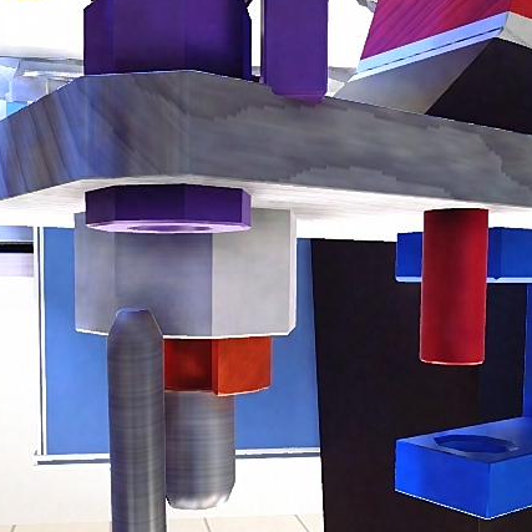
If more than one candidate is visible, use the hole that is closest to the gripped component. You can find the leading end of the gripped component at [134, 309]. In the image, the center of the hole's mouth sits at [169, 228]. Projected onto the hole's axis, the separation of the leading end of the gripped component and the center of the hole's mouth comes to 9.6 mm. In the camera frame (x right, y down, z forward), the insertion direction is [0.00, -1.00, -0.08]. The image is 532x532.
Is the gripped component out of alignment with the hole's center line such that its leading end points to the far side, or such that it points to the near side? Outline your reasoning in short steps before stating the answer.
If it were straight, the gripped component would be seen about 93° from end-on
It's seen about 98° from end-on
Its rear end leans 98 - 93 = 5° to the far side, so its leading end points to the near side
Answer: near side
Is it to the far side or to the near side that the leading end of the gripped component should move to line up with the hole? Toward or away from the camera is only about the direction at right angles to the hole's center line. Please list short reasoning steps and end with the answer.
Leading end at [134, 309], hole at [169, 228]
Gap along the axis ≈ 9.6 mm
Pushed straight in, it lands at [133, 230]
Its miss has a component of 1.7 px to the far side
Scale that way ≈ 0.54 px/mm
Offset = 1.7 / 0.54 = 3.1 mm
Answer: near side
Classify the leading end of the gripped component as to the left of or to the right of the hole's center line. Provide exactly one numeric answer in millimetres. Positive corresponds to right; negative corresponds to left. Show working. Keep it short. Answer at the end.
Leading end at [134, 309], hole at [169, 228]
Gap along the axis ≈ 9.6 mm
Pushed straight in, it lands at [133, 230]
Its miss has a component of 36.1 px left
Scale that way ≈ 8.45 px/mm
Offset = 36.1 / 8.45 = 4.3 mm
Answer: -4.3
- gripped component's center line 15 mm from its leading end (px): [137, 427]
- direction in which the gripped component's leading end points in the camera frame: [0.00, -0.99, -0.17]
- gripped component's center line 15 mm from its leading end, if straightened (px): [135, 430]
